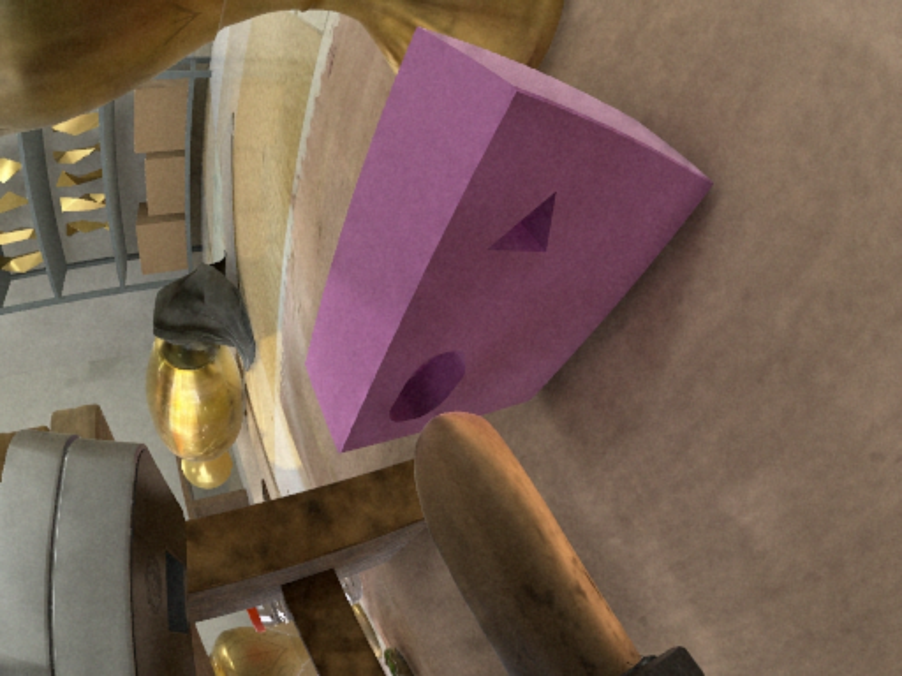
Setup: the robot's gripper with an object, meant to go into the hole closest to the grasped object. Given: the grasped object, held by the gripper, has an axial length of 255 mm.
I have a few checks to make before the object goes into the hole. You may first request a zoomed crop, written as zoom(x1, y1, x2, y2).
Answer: zoom(220, 176, 720, 676)
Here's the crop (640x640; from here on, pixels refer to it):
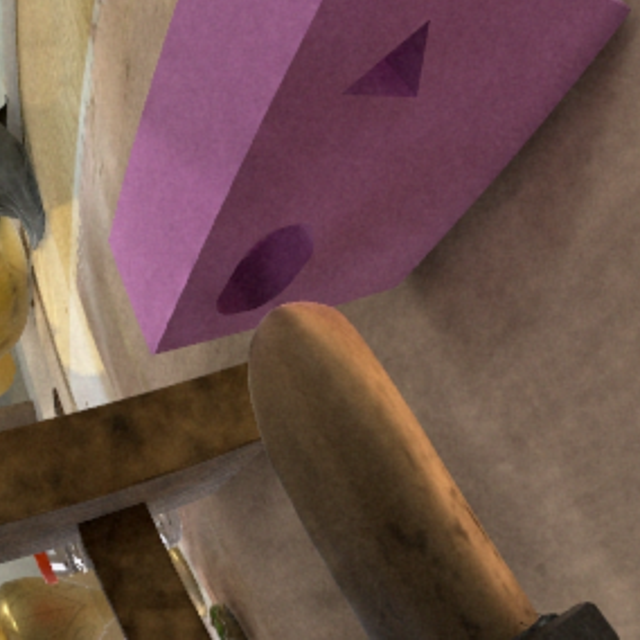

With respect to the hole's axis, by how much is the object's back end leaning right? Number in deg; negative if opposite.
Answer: 1

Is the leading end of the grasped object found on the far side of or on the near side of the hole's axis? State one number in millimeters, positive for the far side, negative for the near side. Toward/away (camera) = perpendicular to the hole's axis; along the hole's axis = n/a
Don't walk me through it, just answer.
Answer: -2

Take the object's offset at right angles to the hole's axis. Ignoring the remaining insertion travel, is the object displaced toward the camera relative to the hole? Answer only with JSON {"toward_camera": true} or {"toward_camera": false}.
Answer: {"toward_camera": true}

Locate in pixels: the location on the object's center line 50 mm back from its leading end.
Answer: (403, 537)

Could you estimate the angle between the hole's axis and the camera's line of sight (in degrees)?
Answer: 67°

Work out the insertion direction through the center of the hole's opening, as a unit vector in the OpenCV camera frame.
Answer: [-0.45, -0.76, 0.47]

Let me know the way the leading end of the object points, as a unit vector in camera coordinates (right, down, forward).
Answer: [-0.46, -0.75, 0.47]

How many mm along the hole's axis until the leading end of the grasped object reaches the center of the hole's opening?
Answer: 9 mm

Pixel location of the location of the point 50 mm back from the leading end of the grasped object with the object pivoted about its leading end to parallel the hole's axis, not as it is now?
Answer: (400, 539)

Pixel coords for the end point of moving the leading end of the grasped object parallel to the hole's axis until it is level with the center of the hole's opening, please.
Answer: (254, 275)
